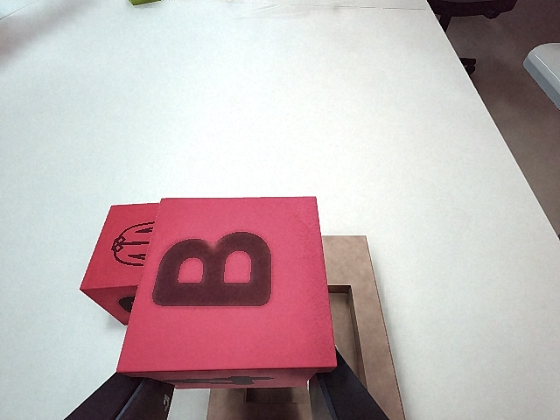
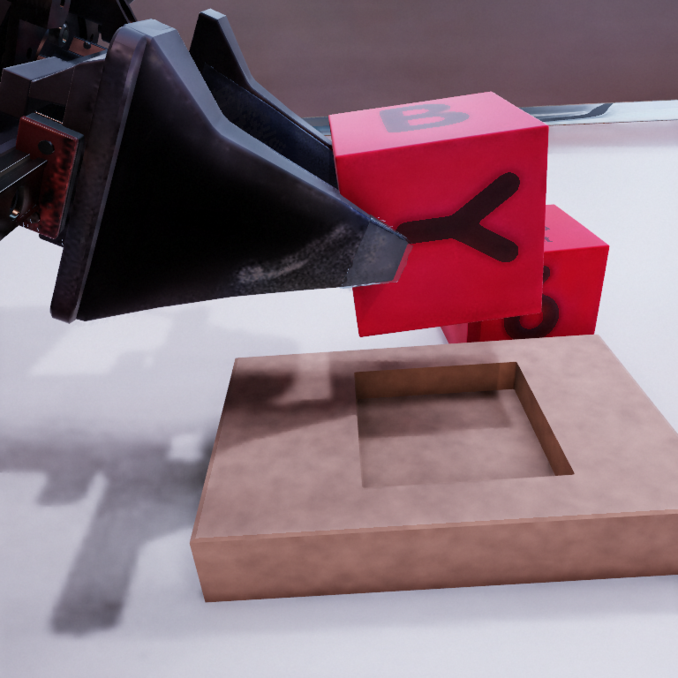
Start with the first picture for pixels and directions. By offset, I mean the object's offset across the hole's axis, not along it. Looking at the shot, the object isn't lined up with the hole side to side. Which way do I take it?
Right
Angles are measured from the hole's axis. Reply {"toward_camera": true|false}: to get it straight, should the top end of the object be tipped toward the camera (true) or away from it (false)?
{"toward_camera": false}
